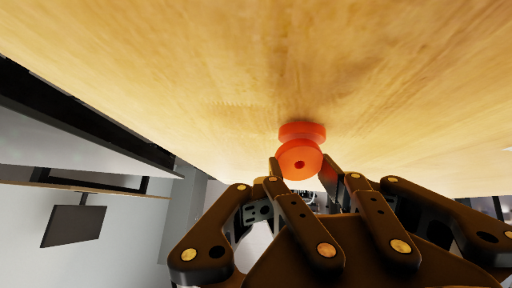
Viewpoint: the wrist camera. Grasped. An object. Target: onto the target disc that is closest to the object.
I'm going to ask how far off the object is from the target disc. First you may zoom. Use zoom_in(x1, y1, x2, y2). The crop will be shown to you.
zoom_in(260, 90, 360, 190)
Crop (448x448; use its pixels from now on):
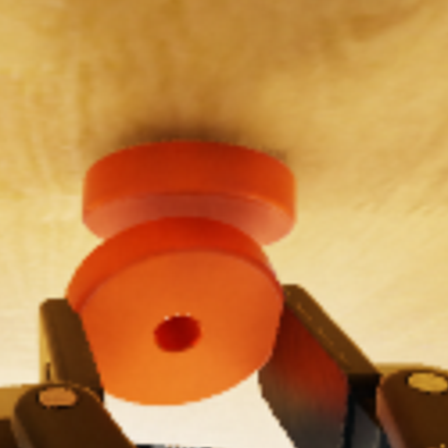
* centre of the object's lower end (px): (167, 298)
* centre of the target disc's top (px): (186, 228)
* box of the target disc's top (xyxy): [81, 192, 295, 257]
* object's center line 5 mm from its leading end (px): (172, 316)
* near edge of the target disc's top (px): (188, 192)
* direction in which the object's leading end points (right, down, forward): [-0.04, -0.60, 0.80]
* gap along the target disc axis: 13 mm
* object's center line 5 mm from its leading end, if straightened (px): (166, 325)
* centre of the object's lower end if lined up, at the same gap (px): (184, 295)
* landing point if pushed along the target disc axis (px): (169, 231)
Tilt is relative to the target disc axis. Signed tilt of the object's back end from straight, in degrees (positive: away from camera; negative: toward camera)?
-35°
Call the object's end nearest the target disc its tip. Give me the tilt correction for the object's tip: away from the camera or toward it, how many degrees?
Toward the camera, 35°
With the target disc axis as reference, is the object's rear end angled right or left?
right
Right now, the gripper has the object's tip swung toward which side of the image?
Left
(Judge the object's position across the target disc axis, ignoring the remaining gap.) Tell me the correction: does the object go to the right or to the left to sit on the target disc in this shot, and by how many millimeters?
To the right, 3 millimeters
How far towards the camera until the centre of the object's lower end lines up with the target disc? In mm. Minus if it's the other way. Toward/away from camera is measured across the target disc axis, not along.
2
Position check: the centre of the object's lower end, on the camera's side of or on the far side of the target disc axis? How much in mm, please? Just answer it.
far side, 2 mm
